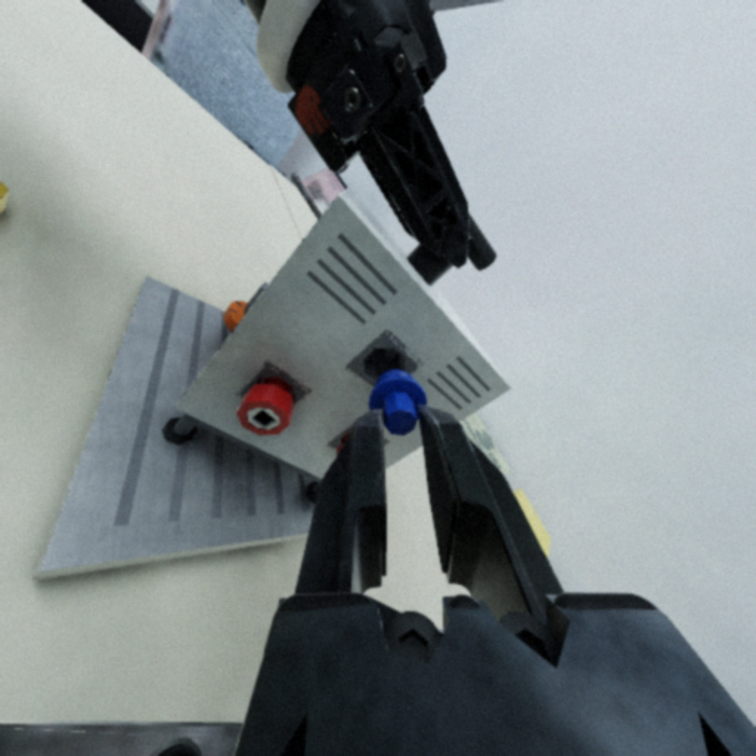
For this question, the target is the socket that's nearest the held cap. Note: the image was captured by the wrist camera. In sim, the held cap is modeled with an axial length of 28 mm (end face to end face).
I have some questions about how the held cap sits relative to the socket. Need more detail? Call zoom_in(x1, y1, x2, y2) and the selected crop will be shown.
zoom_in(300, 300, 470, 470)
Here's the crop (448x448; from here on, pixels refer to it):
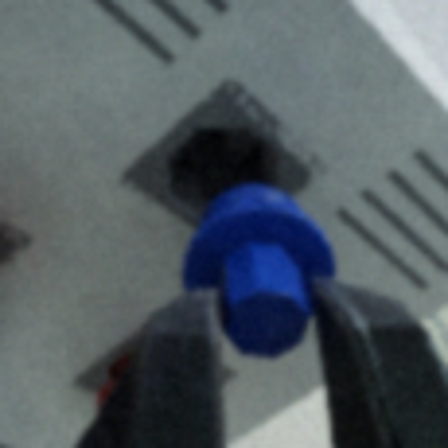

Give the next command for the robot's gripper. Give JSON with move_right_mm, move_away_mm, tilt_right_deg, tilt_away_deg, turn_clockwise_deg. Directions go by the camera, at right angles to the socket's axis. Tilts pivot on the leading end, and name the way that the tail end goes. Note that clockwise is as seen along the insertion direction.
{"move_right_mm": -3.8, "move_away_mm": -2.6, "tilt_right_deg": 1, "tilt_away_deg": 10, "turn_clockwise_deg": 0}
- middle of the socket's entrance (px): x=220, y=174
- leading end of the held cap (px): x=251, y=227
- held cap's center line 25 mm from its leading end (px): x=264, y=313
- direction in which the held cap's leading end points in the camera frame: [-0.02, -0.45, 0.89]
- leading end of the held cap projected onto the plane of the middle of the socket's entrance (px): x=243, y=183
